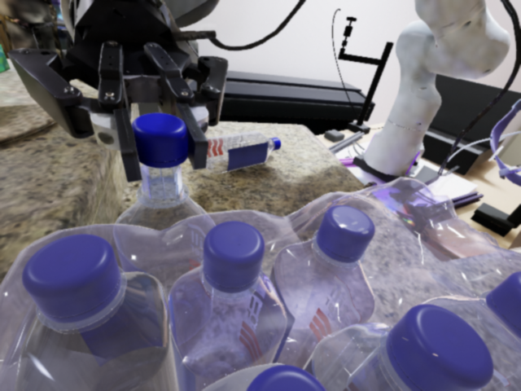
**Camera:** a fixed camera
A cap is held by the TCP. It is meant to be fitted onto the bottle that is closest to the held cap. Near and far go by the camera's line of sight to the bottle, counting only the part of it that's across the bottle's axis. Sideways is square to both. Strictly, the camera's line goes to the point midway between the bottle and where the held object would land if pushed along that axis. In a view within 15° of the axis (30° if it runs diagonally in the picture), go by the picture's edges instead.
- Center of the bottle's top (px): [160, 167]
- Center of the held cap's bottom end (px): [162, 154]
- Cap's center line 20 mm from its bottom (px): [160, 123]
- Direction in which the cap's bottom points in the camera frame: [-0.19, 0.75, 0.64]
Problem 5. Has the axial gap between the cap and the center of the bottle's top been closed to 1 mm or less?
No
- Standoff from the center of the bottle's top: 8.9 mm
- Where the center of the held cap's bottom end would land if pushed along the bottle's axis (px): [163, 167]
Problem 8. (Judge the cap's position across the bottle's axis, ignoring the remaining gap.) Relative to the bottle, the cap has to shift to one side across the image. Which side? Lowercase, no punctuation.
left
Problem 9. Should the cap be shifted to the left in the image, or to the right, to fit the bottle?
It should be shifted to the left.
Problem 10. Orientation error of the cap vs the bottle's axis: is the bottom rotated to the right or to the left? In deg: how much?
Left, 1°
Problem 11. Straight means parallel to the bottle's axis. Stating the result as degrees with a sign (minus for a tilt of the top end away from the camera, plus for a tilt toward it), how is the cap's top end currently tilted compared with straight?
+5°
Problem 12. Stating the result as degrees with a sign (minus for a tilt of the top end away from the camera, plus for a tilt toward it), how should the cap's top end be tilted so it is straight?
-5°
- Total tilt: 5°
